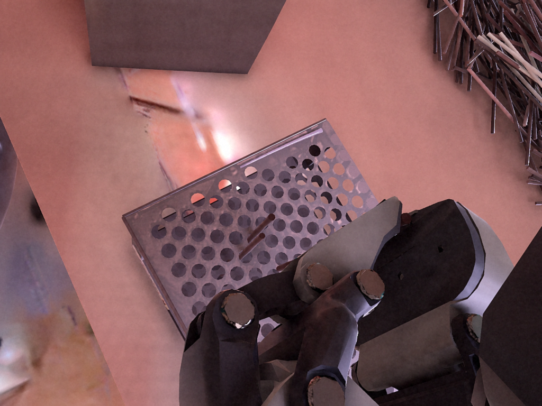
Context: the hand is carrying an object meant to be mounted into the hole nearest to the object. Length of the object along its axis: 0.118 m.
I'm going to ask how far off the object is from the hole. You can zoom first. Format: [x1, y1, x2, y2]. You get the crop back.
[230, 220, 330, 320]
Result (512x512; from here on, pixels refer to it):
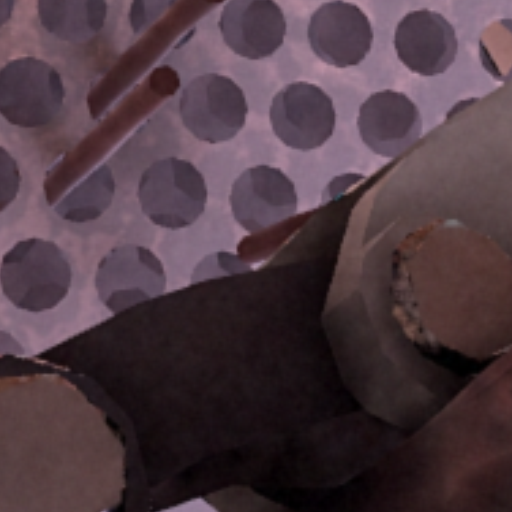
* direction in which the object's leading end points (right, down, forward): [-0.31, 0.27, 0.91]
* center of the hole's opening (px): (224, 287)
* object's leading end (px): (250, 250)
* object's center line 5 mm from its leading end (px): (266, 244)
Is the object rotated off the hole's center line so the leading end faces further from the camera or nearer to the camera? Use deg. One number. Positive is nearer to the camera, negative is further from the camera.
+1.9
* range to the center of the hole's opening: 25.7 cm
